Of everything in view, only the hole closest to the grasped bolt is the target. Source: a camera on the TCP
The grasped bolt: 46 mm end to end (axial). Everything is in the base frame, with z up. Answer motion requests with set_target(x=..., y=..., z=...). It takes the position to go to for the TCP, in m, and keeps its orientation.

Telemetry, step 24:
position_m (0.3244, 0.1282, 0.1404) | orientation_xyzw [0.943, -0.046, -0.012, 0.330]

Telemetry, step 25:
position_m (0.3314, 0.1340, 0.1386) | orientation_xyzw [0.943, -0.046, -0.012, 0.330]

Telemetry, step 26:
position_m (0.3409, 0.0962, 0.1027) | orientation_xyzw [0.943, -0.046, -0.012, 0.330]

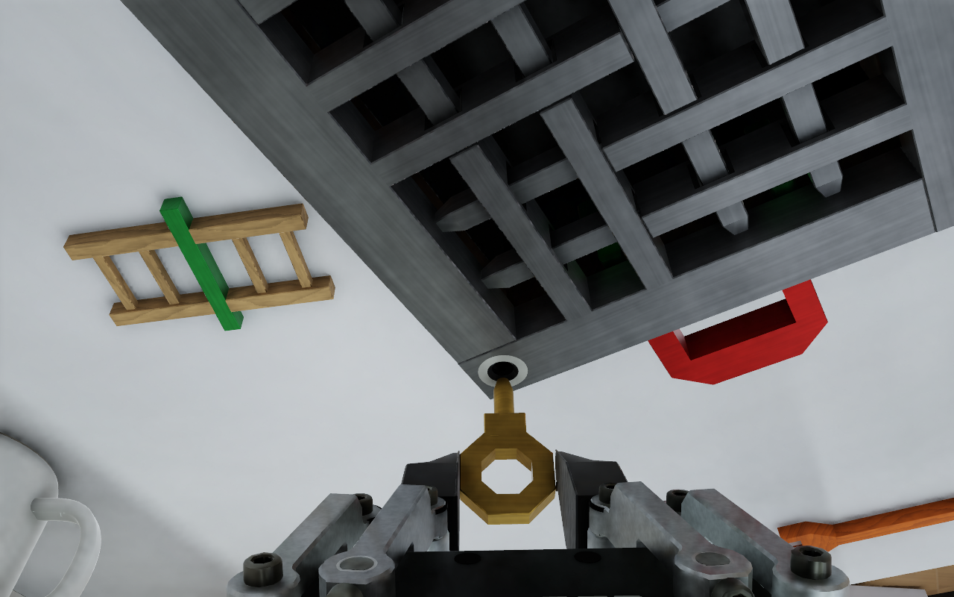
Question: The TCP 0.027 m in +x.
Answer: set_target(x=0.3679, y=0.0962, z=0.1027)
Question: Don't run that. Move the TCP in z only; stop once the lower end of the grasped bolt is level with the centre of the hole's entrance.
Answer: set_target(x=0.3409, y=0.0962, z=0.1019)
